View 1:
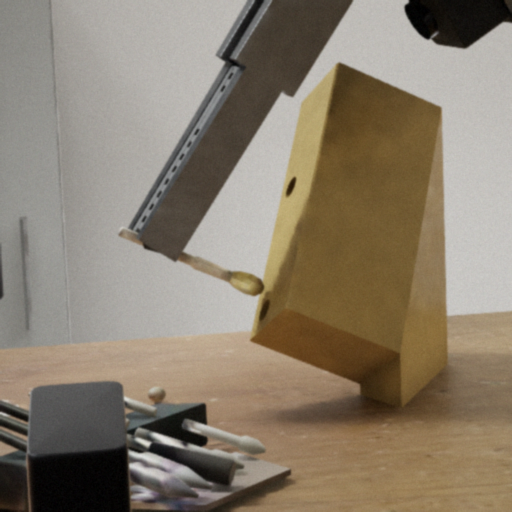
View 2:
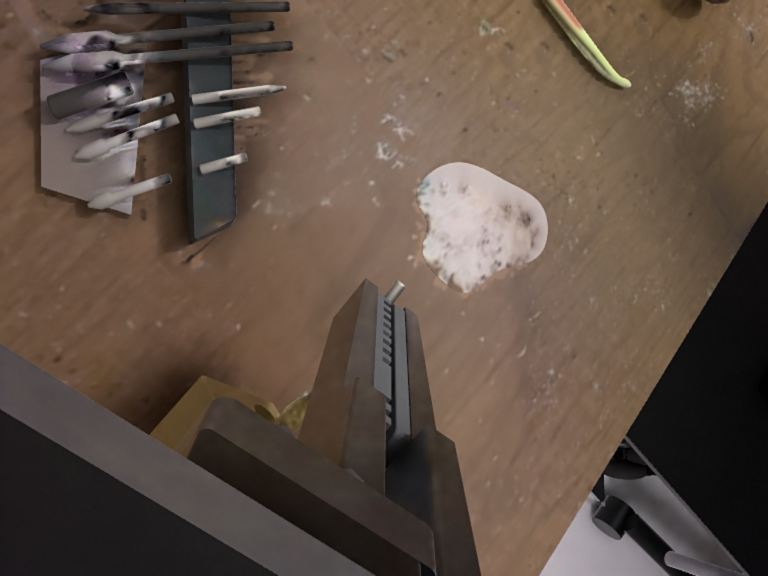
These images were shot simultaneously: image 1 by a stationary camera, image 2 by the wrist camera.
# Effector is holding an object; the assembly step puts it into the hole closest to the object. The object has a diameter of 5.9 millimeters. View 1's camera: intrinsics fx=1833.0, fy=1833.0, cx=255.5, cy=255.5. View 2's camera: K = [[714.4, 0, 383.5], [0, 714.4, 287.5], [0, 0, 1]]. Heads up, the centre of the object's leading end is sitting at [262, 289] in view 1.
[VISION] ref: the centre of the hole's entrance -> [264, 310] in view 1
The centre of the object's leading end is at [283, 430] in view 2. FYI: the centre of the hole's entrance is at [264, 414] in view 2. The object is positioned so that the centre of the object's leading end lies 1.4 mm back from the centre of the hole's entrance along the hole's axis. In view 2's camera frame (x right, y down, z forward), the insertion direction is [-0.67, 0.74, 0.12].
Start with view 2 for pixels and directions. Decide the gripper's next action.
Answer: Swing the object's back end 5° to the right and 2° further from the camera, pivoting on its leading end. Move the object 6 mm to the left and 4 mm further from the camera. Then slide it straight in.
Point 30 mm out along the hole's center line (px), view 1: [167, 271]
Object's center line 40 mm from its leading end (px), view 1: [137, 238]
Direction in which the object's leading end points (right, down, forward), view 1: [0.86, 0.36, 0.35]
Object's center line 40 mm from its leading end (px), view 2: [384, 298]
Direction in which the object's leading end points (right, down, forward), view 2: [-0.60, 0.78, 0.15]
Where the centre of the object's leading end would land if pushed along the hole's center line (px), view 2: [279, 434]
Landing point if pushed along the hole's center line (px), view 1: [266, 291]
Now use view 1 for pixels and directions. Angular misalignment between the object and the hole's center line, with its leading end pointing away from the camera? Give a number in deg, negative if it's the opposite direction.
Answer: 5
